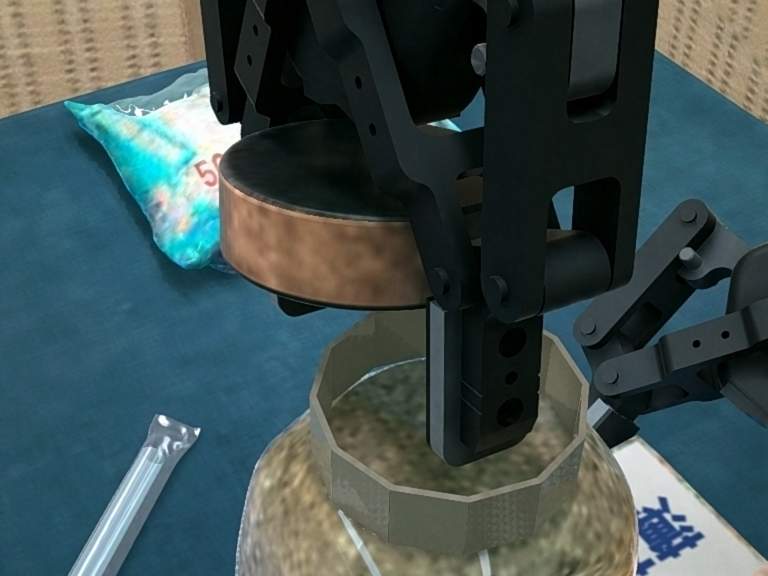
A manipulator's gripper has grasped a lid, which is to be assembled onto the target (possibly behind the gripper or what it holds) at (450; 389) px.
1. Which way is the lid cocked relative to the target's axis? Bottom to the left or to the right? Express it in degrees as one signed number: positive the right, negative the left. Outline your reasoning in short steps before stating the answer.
Bottom at [369, 248]
10 mm back along its center line: [371, 206]
If it were straight, that would be at [369, 212]
The difference has a component of 0.7 px to the right
At about 4.62 px/mm, that's 0.7 / 4.62 = 0.2 mm
Its tail end leans asin(0.2 / 10) = 1° that way, so its bottom points to the left
Answer: -1
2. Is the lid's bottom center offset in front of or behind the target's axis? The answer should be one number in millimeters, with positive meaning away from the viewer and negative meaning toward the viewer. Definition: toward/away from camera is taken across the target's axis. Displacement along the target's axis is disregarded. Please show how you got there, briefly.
Bottom at [369, 248], target at [450, 389]
Gap along the axis ≈ 13.7 mm
Pushed straight on, it lands at [368, 295]
Its miss has a component of 91.1 px away from the viewer
Scale that way ≈ 3.17 px/mm
Offset = 91.1 / 3.17 = 28.7 mm
Answer: 28.7
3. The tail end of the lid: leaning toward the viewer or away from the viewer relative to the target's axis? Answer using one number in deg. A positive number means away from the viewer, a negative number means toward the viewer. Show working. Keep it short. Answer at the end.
Bottom at [369, 248]
10 mm back along its center line: [371, 206]
If it were straight, that would be at [369, 212]
The difference has a component of 7.9 px away from the viewer
At about 2.82 px/mm, that's 7.9 / 2.82 = 2.8 mm
Its tail end leans asin(2.8 / 10) = 16° that way, so its bottom points toward the viewer
Answer: 16
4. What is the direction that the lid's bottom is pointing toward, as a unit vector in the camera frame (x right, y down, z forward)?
[-0.04, 0.91, 0.42]
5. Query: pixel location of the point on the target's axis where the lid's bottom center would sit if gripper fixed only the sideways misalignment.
[454, 343]
